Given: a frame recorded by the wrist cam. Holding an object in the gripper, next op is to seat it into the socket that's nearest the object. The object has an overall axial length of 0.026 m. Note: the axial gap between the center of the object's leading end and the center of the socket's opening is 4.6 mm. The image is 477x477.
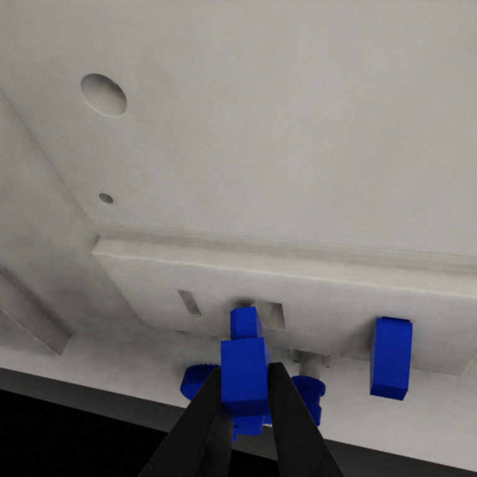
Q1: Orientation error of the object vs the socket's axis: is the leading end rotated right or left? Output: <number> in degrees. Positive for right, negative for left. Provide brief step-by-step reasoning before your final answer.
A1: Leading end at (246, 318)
20 mm back along its center line: (249, 385)
If it were straight, that would be at (230, 382)
The difference has a component of 19.2 px right
At about 3.57 px/mm, that's 19.2 / 3.57 = 5.4 mm
Its tail end leans asin(5.4 / 20) = 16° that way, so its leading end points left
Answer: -16
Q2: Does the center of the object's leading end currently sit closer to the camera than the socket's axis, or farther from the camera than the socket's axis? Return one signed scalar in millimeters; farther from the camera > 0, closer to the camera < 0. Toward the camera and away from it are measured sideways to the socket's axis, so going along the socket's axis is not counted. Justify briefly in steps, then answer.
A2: Leading end at (246, 318), socket at (268, 316)
Gap along the axis ≈ 4.6 mm
Pushed straight in, it lands at (249, 305)
Its miss has a component of 6.0 px closer to the camera
Scale that way ≈ 1.4 px/mm
Offset = 6.0 / 1.4 = 4.3 mm
Answer: -4.3
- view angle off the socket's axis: 64°
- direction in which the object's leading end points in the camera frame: [-0.03, -0.83, 0.56]
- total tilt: 16°
